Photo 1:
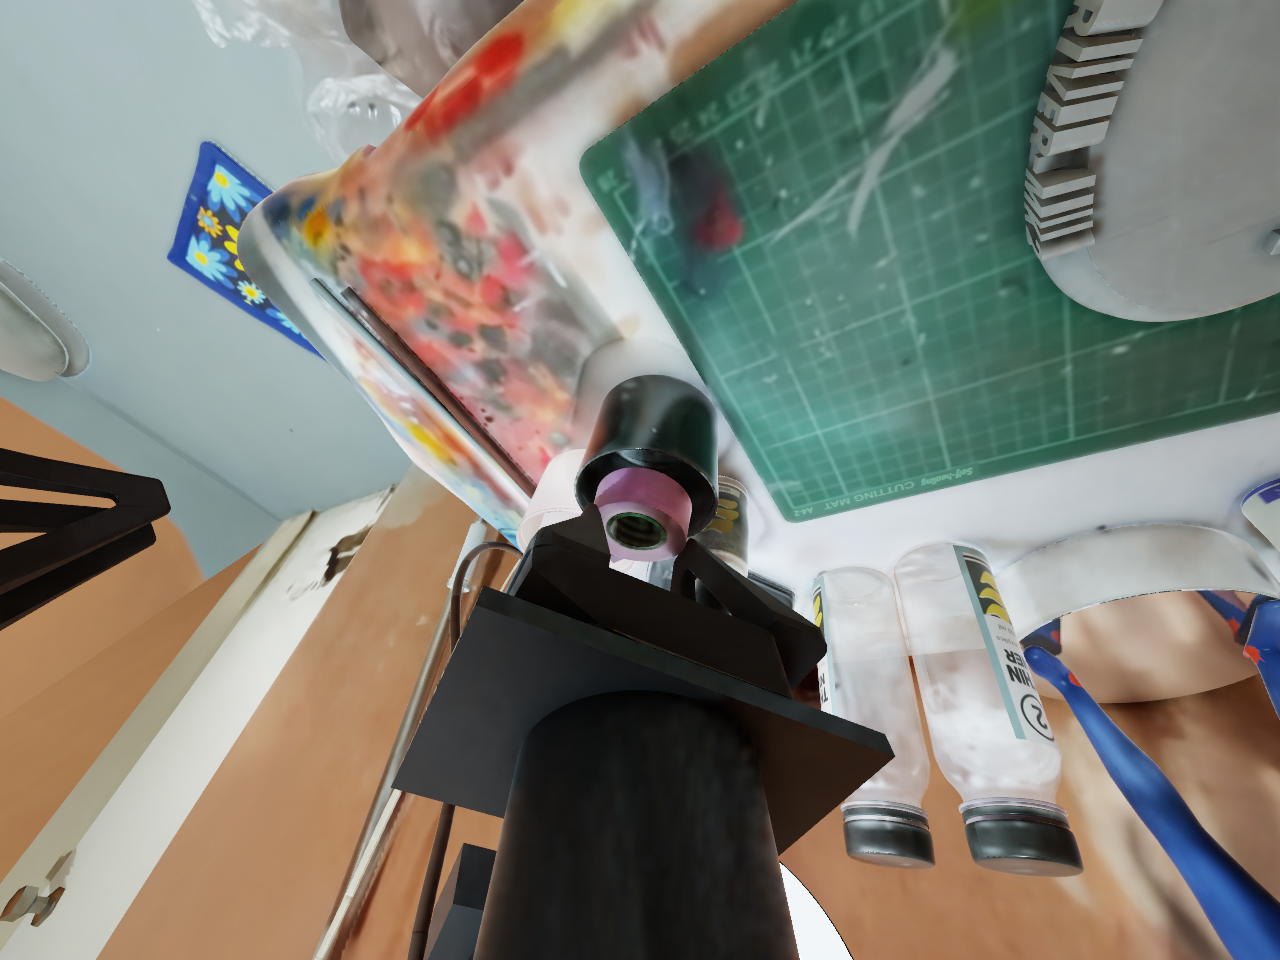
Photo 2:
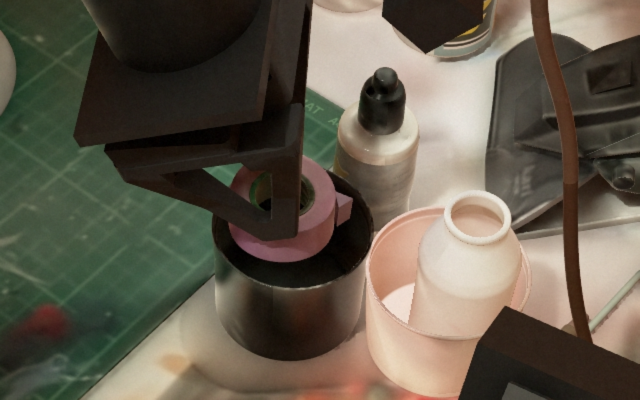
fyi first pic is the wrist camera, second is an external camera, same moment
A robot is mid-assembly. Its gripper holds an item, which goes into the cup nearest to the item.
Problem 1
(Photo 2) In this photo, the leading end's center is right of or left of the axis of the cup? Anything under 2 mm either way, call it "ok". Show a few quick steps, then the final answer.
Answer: Leading end at (281, 220), cup at (293, 224)
Gap along the axis ≈ 4.4 mm
Pushed straight in, it lands at (280, 227)
Its miss has a component of 12.2 px left
Scale that way ≈ 2.51 px/mm
Offset = 12.2 / 2.51 = 4.9 mm
=> left
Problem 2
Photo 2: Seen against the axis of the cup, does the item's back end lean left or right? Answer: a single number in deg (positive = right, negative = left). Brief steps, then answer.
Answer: Leading end at (281, 220)
10 mm back along its center line: (282, 205)
If it were straight, that would be at (281, 204)
The difference has a component of 0.5 px right
At about 2.55 px/mm, that's 0.5 / 2.55 = 0.2 mm
Its back end leans asin(0.2 / 10) = 1° that way, so its leading end points left
=> +1
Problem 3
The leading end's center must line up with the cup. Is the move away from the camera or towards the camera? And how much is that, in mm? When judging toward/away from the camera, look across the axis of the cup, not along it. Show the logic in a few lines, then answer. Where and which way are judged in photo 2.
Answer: Photo 2: leading end at (281, 220), cup at (293, 224)
Photo 1: leading end at (643, 500), cup at (644, 500)
Let g be the gap along the axis, d the offset away from photo 2's camera, and s the offset to the right in photo 2
s ≈ -4.9 mm
In photo 2 it looks 1.3 mm out along the axis: 0.62 g + 0.78 d = 1.3
In photo 1 it looks -0.5 mm across the axis (right is positive): 0.96 d - 0.27 s = -0.5
Solving: g = 4.5 mm, d = -1.9 mm
=> 1.9 mm away
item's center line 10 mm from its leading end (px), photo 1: (639, 518)
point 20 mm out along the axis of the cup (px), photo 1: (638, 536)
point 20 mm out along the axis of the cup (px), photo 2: (294, 192)
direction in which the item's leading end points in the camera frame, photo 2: [-0.07, 0.61, 0.79]
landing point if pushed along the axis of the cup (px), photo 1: (645, 492)
